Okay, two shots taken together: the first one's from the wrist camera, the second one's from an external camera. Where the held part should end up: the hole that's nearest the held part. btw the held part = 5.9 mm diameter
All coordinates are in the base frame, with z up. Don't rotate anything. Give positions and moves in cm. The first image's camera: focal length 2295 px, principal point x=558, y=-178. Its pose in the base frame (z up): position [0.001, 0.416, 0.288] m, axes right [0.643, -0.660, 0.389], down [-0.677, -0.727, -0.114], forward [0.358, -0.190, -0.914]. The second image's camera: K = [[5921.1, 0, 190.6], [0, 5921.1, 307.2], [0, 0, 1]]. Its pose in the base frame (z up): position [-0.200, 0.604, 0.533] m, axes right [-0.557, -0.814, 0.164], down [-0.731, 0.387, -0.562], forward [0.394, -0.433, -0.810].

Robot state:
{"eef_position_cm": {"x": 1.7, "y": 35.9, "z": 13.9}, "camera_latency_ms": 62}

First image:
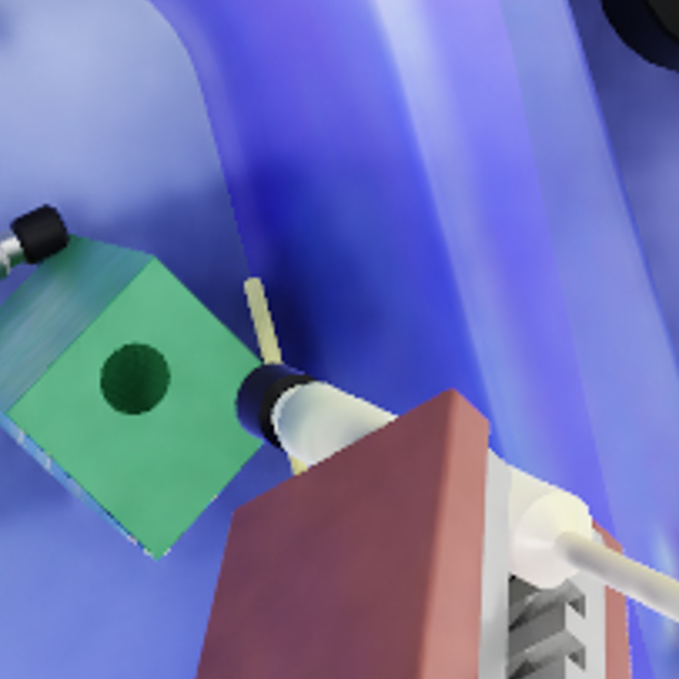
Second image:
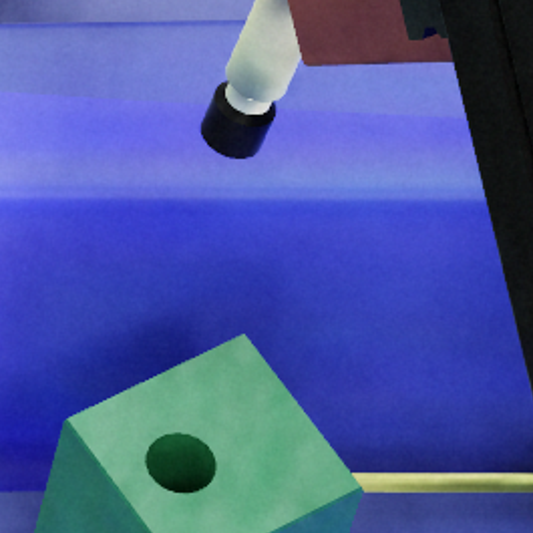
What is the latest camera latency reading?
62 ms
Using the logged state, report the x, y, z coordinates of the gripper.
{"x": 1.7, "y": 35.9, "z": 13.9}
